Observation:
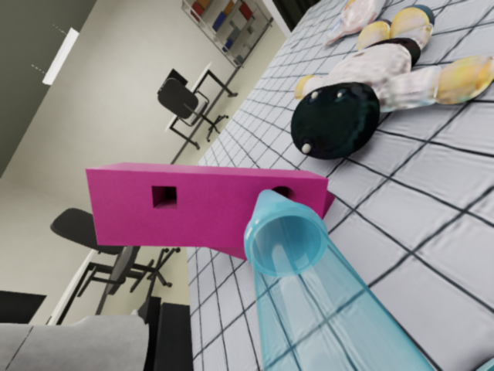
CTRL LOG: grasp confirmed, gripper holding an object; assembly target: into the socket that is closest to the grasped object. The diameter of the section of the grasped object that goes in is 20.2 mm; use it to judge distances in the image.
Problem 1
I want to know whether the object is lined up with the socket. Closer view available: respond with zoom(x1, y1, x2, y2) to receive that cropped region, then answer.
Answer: zoom(190, 170, 320, 300)
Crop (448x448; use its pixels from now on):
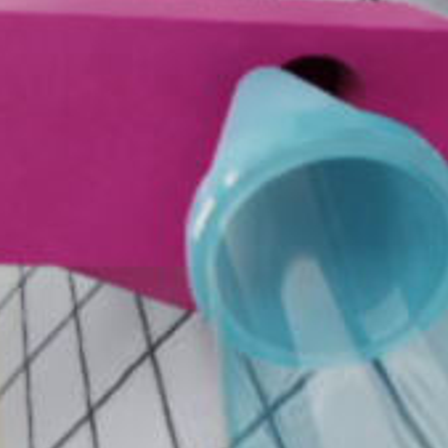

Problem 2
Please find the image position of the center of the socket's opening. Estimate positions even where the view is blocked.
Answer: (312, 109)

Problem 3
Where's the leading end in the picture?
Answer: (265, 93)

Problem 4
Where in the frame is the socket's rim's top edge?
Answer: (314, 55)

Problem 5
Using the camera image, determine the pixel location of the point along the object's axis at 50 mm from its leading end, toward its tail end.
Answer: (344, 287)

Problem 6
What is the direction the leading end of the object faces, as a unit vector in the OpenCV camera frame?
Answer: [-0.06, -0.34, 0.94]

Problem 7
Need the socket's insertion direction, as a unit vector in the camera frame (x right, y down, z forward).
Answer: [-0.05, -0.23, 0.97]

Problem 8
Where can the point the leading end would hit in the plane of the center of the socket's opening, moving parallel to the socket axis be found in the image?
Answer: (263, 90)

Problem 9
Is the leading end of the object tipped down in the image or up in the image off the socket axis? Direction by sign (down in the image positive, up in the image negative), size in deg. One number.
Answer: -6.5

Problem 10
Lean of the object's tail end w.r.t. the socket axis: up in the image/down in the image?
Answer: down

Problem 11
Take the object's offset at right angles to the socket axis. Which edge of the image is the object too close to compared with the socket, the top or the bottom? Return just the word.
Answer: top

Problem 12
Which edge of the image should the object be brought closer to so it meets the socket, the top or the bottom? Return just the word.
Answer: bottom

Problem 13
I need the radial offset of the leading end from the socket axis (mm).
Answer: 10.0 mm
